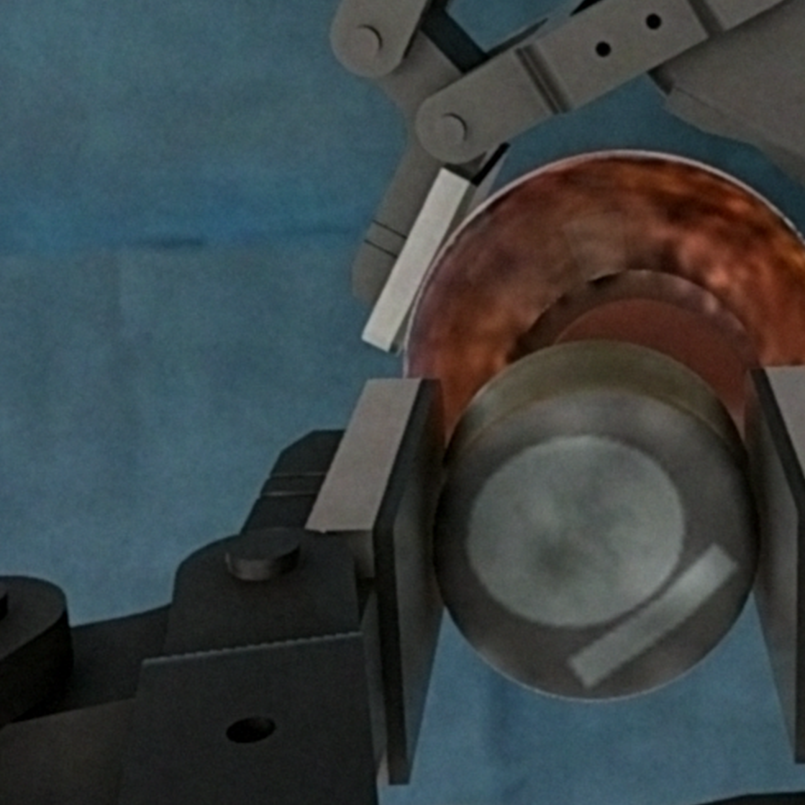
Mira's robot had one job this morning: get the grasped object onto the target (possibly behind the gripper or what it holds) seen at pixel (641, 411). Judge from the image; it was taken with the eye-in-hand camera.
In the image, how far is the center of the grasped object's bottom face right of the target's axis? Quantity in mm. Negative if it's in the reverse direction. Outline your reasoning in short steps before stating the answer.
Leading end at [596, 490], target at [641, 411]
Gap along the axis ≈ 22.7 mm
Pushed straight on, it lands at [594, 461]
Its miss has a component of 47.5 px left
Scale that way ≈ 8.79 px/mm
Offset = 47.5 / 8.79 = 5.4 mm
Final answer: -5.4

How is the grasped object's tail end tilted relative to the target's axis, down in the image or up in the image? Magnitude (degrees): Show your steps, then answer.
Leading end at [596, 490]
10 mm back along its center line: [597, 521]
If it were straight, that would be at [597, 506]
The difference has a component of 15.2 px down in the image
At about 10.73 px/mm, that's 15.2 / 10.73 = 1.4 mm
Its tail end leans asin(1.4 / 10) = 8° that way, so its leading end points up in the image
Final answer: down, 8°

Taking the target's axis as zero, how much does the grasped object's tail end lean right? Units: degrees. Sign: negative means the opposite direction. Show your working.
Leading end at [596, 490]
10 mm back along its center line: [597, 521]
If it were straight, that would be at [597, 506]
The difference has a component of 0.2 px right
At about 10.75 px/mm, that's 0.2 / 10.75 = 0.0 mm
Its tail end leans asin(0.0 / 10) = 0° that way
Final answer: 0

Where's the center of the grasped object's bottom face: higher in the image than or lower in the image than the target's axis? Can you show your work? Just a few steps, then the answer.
Leading end at [596, 490], target at [641, 411]
Gap along the axis ≈ 22.7 mm
Pushed straight on, it lands at [594, 461]
Its miss has a component of 49.5 px down in the image
Scale that way ≈ 8.77 px/mm
Offset = 49.5 / 8.77 = 5.6 mm
Final answer: lower

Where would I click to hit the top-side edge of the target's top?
[641, 301]

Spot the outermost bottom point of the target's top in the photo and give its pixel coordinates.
[641, 522]

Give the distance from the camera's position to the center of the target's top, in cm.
18.2 cm

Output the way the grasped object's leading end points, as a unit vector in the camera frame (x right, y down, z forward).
[-0.09, -0.14, 0.99]
